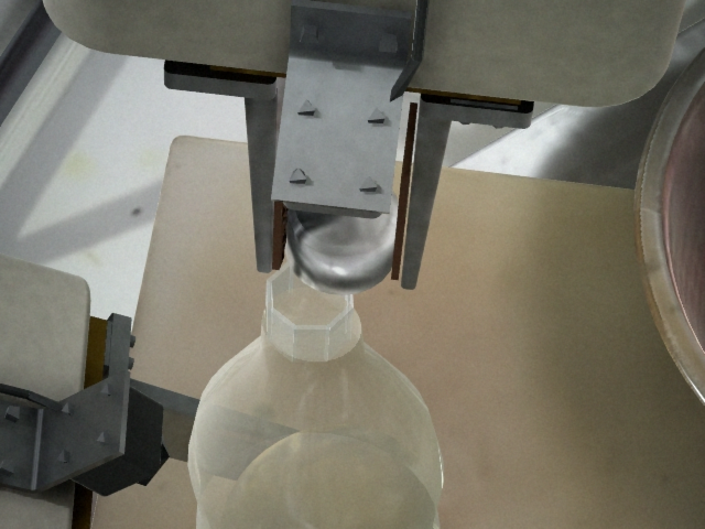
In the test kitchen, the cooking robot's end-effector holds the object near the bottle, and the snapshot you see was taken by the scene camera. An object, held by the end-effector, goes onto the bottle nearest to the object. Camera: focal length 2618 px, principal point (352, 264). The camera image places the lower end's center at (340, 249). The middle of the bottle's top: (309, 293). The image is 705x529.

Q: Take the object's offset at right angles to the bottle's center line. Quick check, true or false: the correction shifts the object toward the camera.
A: True
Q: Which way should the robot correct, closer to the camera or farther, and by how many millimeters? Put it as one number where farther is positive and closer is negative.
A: -12.2 mm
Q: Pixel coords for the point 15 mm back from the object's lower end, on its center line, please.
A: (343, 216)
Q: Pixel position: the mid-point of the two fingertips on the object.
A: (341, 239)
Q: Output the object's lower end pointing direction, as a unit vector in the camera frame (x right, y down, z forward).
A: [-0.05, 0.57, 0.82]
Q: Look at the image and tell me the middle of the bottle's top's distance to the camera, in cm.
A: 70.2 cm
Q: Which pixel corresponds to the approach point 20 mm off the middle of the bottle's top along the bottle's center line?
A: (311, 250)
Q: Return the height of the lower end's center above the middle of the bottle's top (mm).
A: 3.9 mm
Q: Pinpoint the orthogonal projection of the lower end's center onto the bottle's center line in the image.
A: (310, 285)
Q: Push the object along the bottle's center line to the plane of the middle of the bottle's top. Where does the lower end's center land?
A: (339, 257)
